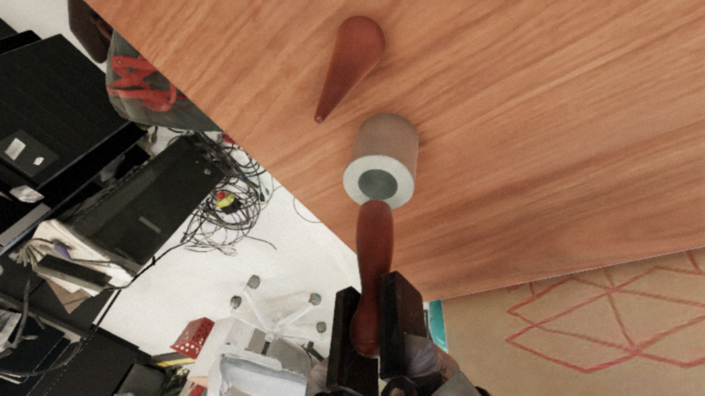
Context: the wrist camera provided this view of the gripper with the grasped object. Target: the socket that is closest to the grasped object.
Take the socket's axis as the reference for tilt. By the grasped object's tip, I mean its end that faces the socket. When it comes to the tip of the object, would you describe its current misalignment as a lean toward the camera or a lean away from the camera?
Away

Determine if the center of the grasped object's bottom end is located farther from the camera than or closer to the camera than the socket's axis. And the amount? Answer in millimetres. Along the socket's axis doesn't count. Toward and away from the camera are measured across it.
Farther, 12 mm

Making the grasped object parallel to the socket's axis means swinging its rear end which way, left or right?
Left

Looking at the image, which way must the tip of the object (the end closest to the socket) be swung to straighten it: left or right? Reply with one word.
right

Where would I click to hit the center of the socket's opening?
(377, 185)

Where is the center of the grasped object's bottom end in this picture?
(375, 212)

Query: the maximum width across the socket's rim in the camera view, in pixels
40 px

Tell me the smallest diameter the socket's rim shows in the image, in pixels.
30 px

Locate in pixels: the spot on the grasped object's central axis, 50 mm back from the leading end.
(374, 298)

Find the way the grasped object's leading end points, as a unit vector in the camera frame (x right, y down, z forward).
[0.06, -0.66, 0.75]

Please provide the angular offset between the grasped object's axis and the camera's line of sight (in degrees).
43.5 degrees

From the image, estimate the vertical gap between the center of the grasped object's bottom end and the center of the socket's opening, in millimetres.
8 mm

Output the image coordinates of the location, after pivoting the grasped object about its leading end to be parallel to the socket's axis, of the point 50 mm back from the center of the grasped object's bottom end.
(357, 299)

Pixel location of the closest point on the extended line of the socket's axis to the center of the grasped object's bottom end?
(375, 195)

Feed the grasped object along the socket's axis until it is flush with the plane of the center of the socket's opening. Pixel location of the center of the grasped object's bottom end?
(377, 201)
